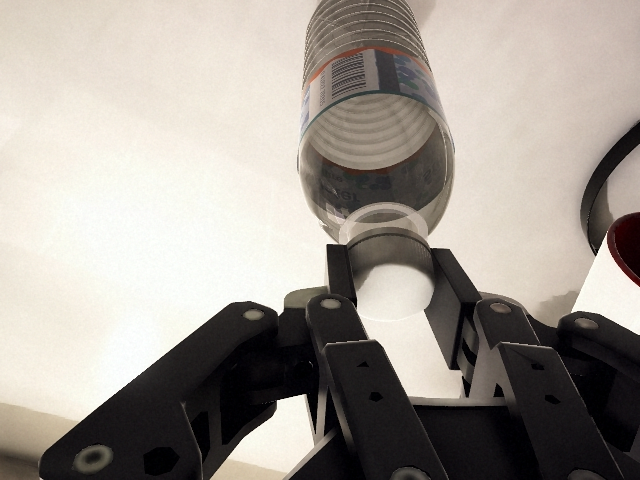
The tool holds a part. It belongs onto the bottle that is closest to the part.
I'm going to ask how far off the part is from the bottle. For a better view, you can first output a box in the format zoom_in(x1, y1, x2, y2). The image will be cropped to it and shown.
zoom_in(270, 150, 470, 350)
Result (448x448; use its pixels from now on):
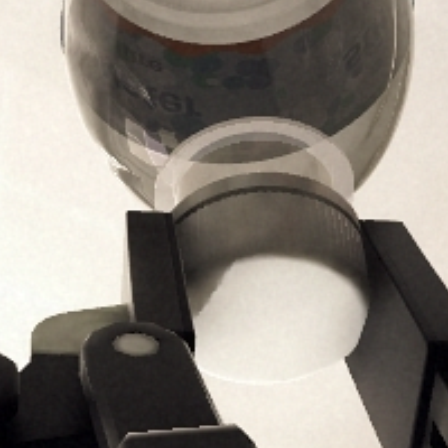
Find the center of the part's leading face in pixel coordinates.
(259, 246)
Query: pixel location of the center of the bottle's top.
(254, 200)
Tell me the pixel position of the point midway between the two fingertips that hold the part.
(256, 276)
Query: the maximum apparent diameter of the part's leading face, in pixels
206
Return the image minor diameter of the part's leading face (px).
142
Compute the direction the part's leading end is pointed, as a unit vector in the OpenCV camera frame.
[0.02, -0.69, 0.72]
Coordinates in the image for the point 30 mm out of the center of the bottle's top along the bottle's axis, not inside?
(270, 347)
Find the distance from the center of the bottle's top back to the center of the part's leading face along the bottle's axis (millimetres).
15.0
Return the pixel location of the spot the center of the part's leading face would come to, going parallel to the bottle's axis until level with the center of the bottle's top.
(251, 177)
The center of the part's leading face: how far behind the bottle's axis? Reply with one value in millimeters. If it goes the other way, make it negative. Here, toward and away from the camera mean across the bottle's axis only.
-4.9
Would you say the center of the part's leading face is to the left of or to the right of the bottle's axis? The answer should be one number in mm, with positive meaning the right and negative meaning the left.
0.0
